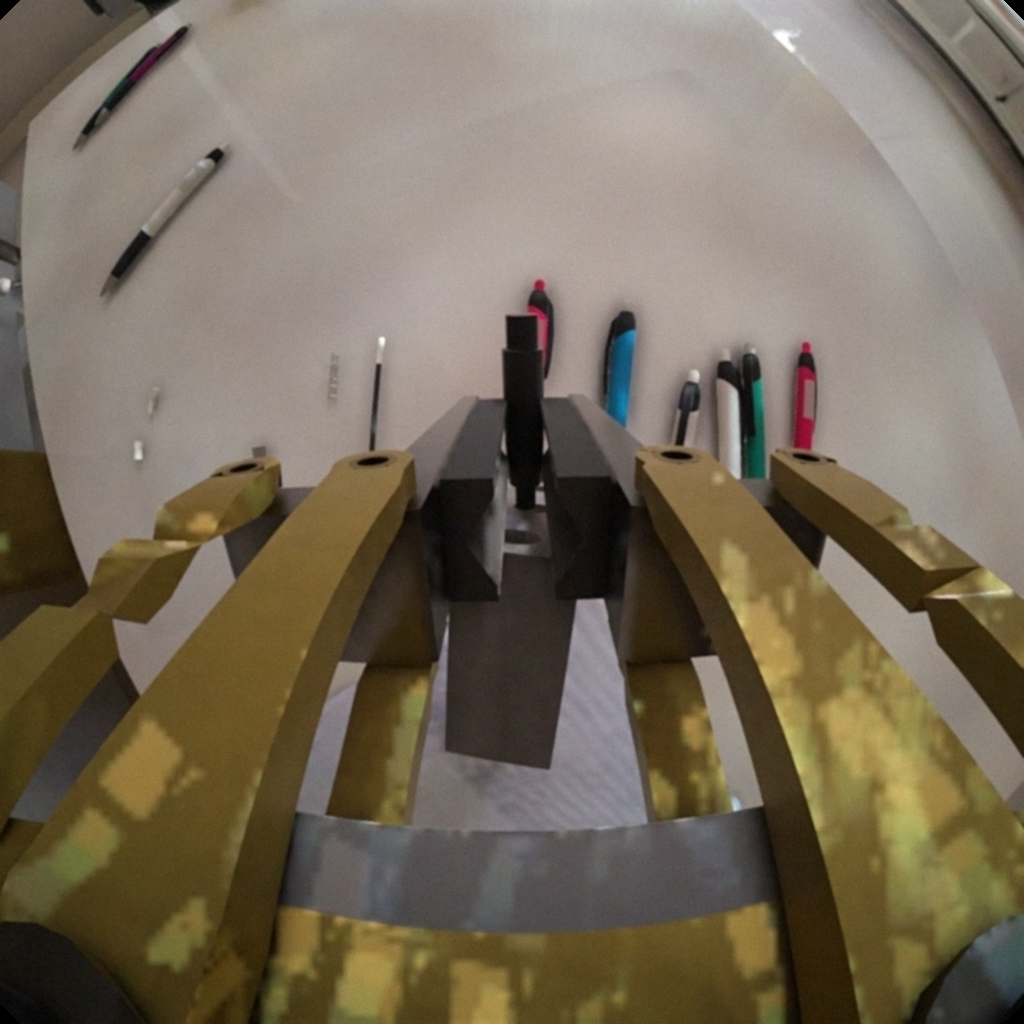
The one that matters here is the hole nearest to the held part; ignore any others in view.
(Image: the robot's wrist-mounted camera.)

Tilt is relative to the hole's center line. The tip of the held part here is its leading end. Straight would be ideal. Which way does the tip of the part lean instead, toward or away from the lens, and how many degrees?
Away from the lens, 13°
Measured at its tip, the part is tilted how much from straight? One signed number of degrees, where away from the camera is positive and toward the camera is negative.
+13°
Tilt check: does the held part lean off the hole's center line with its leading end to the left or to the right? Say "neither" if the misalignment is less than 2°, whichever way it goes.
right
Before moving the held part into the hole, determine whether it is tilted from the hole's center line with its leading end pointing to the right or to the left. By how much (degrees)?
6° right
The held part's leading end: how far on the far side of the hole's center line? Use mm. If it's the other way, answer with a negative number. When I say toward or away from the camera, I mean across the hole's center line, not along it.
-1.9
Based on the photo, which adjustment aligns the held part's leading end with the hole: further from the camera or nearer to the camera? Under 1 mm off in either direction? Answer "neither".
further
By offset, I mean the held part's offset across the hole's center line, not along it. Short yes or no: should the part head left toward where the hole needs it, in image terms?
No
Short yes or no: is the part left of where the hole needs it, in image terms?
Yes
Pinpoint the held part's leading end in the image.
(525, 505)
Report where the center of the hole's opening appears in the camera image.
(533, 507)
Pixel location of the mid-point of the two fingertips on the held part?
(524, 435)
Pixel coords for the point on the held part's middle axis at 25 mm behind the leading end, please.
(524, 422)
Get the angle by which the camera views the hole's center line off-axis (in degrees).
77
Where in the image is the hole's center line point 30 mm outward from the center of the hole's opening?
(543, 405)
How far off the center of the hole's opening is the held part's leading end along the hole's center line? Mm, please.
0.8 mm
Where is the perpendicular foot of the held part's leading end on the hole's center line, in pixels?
(533, 505)
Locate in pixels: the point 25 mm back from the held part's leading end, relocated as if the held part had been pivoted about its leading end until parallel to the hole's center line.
(533, 419)
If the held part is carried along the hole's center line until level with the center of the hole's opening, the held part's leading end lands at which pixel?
(525, 508)
